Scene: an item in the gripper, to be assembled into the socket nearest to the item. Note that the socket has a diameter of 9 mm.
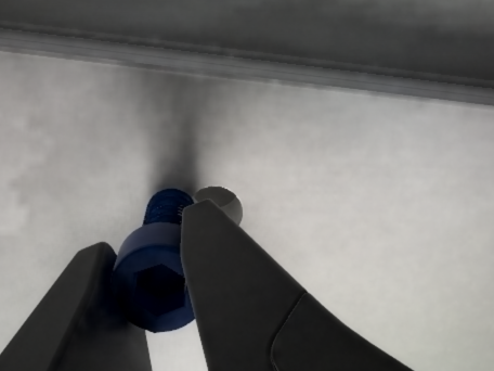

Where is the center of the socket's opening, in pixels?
(214, 212)
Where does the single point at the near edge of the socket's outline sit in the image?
(216, 186)
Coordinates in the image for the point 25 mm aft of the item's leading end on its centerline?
(161, 278)
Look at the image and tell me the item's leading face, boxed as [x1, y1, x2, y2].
[146, 187, 196, 233]
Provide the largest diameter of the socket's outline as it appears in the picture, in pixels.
55 px
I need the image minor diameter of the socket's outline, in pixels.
51 px
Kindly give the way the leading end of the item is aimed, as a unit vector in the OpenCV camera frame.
[0.00, -0.34, 0.94]
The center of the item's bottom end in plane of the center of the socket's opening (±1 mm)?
Yes
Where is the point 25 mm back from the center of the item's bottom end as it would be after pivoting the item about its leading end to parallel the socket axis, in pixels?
(161, 279)
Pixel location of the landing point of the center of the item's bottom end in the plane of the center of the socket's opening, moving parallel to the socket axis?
(171, 209)
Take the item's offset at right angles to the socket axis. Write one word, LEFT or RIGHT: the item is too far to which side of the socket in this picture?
LEFT
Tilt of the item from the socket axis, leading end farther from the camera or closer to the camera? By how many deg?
0 degrees
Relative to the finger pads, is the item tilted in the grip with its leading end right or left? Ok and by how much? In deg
0 degrees
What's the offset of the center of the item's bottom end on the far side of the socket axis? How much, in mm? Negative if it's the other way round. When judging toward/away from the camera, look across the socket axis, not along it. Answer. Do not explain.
0.0
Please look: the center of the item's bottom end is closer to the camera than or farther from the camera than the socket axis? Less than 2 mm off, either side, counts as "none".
none
